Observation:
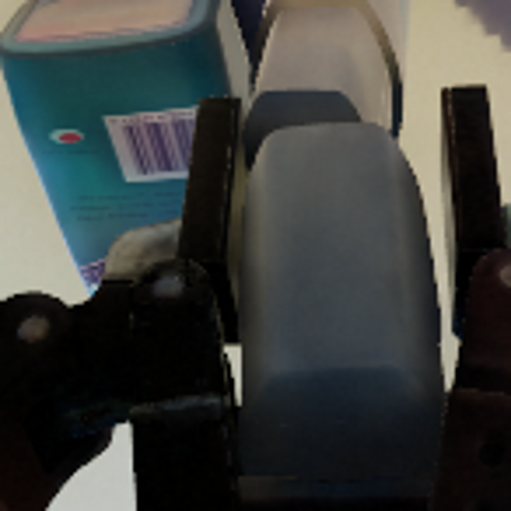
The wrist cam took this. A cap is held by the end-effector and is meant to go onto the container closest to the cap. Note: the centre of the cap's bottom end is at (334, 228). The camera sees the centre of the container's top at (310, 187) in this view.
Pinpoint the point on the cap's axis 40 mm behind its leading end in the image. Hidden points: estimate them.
(345, 446)

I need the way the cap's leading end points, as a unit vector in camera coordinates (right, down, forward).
[-0.01, -0.75, 0.67]

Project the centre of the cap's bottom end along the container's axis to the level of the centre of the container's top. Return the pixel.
(342, 179)

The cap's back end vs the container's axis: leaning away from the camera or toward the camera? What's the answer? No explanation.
Away

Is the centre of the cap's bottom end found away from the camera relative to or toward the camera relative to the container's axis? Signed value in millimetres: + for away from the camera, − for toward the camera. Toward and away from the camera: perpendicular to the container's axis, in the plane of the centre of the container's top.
-2.9

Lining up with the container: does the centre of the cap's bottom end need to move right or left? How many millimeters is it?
Left, 5.1 mm

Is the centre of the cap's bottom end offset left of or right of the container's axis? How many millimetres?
Right, 5.1 mm

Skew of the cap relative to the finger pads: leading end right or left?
Left

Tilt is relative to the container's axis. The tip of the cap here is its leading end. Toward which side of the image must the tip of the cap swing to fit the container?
Right
